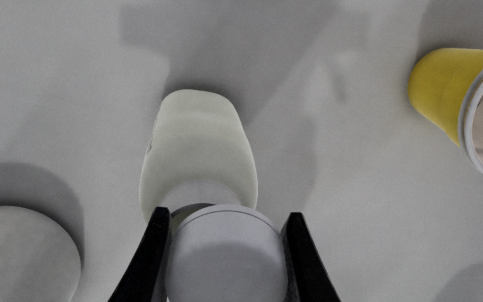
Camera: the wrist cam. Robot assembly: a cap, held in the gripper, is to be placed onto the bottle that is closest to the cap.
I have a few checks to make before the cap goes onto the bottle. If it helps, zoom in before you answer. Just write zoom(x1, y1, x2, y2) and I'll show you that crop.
zoom(70, 32, 340, 302)
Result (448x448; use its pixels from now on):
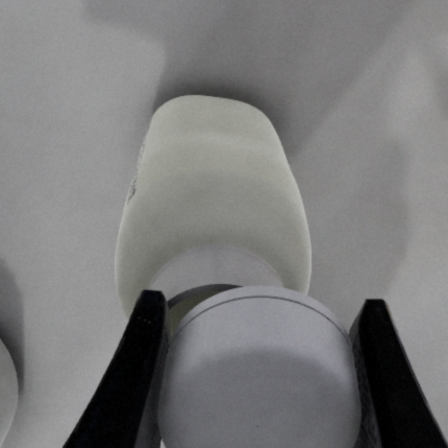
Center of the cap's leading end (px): (260, 364)
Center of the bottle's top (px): (218, 354)
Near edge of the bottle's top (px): (210, 283)
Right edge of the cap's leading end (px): (353, 359)
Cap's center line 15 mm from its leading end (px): (260, 416)
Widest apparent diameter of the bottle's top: 157 px
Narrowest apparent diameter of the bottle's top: 135 px
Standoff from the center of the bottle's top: 4.5 mm
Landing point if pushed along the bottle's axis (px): (258, 352)

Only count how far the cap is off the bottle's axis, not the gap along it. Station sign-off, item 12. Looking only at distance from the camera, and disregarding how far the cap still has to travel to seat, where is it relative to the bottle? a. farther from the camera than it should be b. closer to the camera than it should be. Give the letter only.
a

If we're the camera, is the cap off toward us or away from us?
away from us

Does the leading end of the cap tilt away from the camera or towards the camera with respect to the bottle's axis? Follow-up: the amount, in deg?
Towards, 5 degrees

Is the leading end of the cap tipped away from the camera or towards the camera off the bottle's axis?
Towards

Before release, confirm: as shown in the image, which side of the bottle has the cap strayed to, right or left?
Right

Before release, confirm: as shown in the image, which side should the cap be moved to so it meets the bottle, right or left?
Left
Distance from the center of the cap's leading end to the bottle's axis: 8.6 mm
